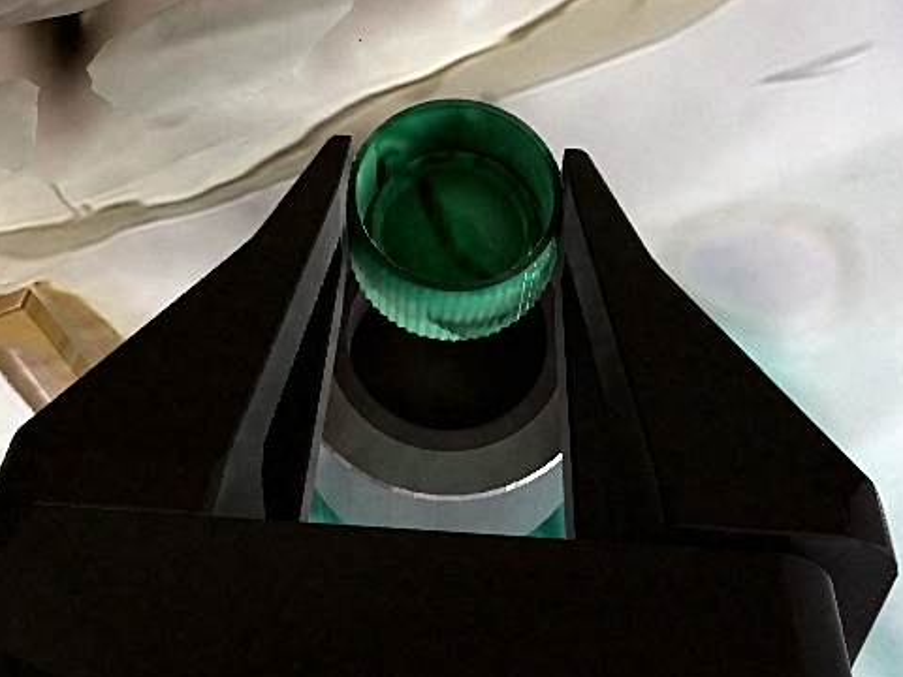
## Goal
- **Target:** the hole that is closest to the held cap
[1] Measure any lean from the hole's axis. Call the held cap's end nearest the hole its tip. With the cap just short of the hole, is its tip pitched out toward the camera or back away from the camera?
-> Back away from the camera
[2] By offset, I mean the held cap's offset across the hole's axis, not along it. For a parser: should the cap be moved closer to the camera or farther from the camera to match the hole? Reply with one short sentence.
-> It should be moved closer to the camera.
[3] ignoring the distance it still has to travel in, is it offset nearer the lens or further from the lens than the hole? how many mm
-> further from the lens, 2.9 mm
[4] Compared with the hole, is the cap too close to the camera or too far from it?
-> Too far
